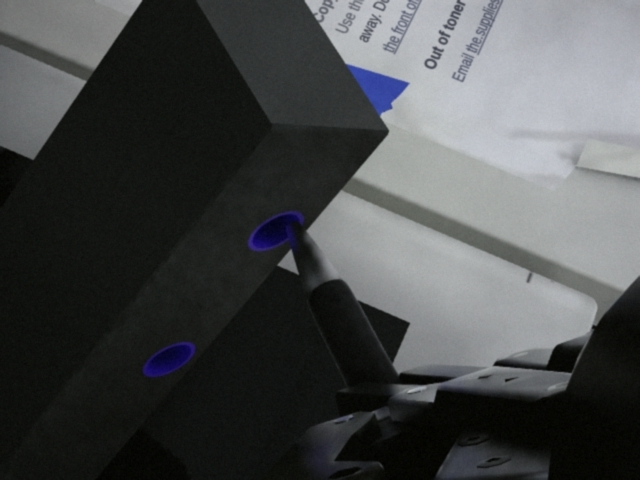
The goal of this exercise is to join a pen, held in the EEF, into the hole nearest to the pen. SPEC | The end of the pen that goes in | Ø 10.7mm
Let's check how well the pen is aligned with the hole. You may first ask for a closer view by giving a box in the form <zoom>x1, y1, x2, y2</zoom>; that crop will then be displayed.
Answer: <zoom>210, 110, 440, 340</zoom>
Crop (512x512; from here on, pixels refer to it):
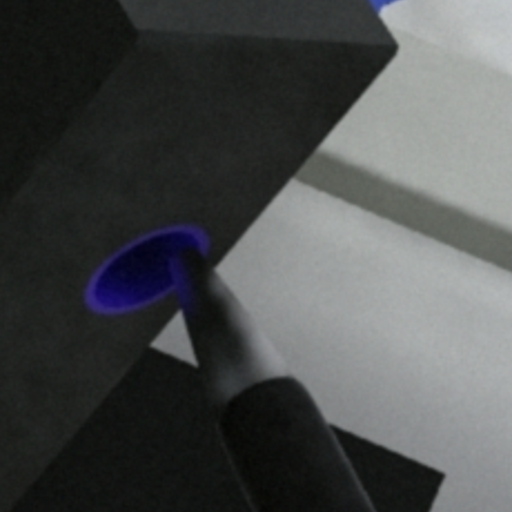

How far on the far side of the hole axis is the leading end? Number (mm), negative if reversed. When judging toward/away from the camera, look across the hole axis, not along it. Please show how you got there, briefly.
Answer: Leading end at (183, 256), hole at (147, 270)
Gap along the axis ≈ 2.8 mm
Pushed straight in, it lands at (170, 235)
Its miss has a component of 17.4 px nearer to the camera
Scale that way ≈ 4.43 px/mm
Offset = 17.4 / 4.43 = 3.9 mm
=> -3.9

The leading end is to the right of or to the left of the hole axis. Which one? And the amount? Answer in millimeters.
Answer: 3.9 mm right
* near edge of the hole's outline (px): (133, 246)
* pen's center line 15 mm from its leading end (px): (243, 372)
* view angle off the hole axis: 63°
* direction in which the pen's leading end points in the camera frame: [-0.41, -0.79, 0.46]
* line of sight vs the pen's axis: 62°
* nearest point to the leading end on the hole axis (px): (159, 290)
